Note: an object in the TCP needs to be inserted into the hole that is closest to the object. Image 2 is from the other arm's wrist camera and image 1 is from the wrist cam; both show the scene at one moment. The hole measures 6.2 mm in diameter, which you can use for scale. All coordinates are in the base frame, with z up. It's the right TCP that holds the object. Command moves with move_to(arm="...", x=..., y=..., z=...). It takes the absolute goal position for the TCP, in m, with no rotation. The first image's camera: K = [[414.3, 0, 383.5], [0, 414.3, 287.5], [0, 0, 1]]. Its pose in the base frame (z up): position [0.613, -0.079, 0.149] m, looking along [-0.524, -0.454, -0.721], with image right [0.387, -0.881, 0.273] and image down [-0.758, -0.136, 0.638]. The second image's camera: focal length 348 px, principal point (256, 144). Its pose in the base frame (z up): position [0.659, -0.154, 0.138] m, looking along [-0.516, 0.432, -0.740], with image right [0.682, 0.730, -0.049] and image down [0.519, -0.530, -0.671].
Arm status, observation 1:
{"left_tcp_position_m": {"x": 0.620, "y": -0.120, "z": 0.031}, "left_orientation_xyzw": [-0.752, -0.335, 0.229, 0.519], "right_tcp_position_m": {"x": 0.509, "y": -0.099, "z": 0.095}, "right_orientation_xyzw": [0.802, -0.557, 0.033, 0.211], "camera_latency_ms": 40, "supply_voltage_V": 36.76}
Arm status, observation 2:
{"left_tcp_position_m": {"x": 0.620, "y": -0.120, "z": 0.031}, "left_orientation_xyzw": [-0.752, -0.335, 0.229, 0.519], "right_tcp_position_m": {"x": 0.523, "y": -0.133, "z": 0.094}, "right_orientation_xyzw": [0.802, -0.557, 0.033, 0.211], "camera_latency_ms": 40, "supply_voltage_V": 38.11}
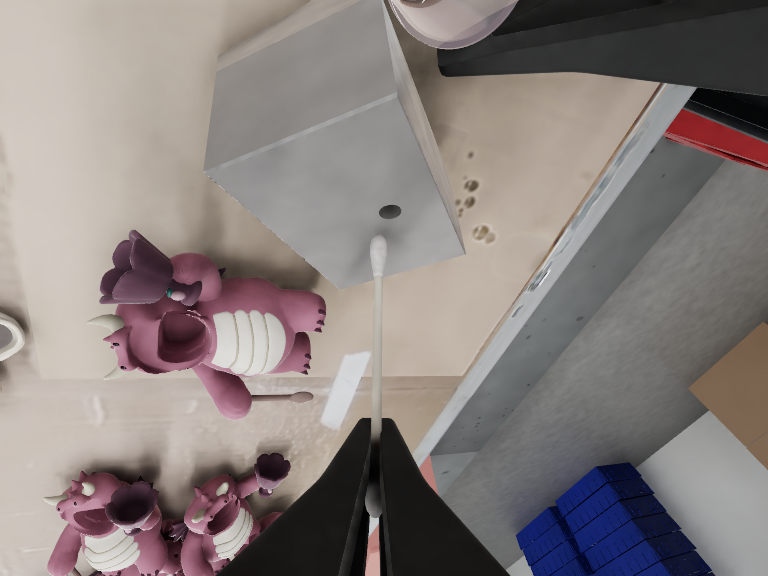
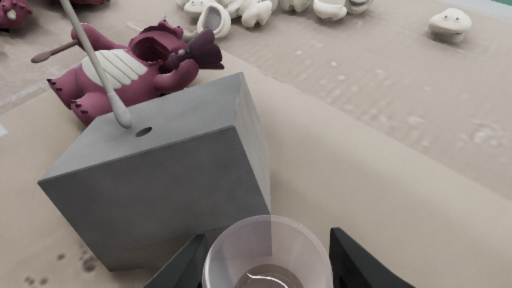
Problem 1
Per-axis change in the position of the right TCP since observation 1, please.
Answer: {"x": 0.014, "y": -0.034, "z": -0.001}
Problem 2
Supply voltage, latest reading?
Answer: 38.11 V
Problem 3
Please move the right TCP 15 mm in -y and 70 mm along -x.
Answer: move_to(arm="right", x=0.453, y=-0.148, z=0.094)
